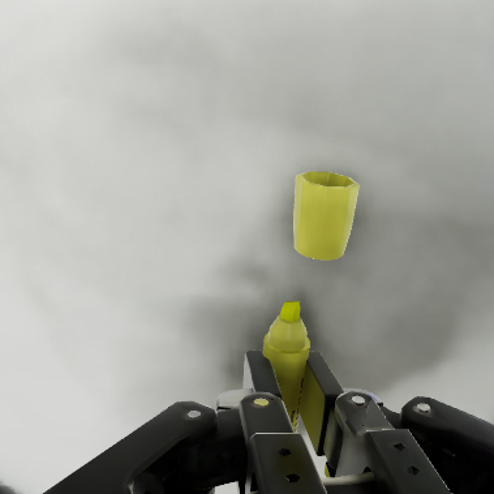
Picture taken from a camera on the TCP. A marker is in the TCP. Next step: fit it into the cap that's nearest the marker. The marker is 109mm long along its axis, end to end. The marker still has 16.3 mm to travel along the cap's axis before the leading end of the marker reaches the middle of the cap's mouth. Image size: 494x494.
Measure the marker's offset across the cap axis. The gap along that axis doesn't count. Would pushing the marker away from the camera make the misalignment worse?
No
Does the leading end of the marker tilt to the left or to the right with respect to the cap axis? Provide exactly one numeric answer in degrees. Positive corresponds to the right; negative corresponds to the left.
-1.2
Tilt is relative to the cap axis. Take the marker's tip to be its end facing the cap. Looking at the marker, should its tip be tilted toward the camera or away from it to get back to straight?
toward
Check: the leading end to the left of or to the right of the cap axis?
left
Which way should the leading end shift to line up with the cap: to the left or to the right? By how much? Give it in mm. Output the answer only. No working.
right, 6.1 mm
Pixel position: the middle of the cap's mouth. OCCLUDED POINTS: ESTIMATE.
(319, 249)
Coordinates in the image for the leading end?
(293, 299)
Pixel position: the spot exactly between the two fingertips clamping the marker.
(280, 375)
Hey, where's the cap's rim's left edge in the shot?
(296, 246)
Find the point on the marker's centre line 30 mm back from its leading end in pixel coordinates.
(284, 374)
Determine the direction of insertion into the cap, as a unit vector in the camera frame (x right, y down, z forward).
[0.00, -0.83, -0.56]
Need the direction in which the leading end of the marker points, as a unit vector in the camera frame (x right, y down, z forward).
[0.00, -0.87, -0.50]
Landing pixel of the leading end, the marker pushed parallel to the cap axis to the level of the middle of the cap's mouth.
(298, 254)
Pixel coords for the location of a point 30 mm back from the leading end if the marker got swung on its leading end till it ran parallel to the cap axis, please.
(283, 371)
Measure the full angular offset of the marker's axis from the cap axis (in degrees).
4.1 deg
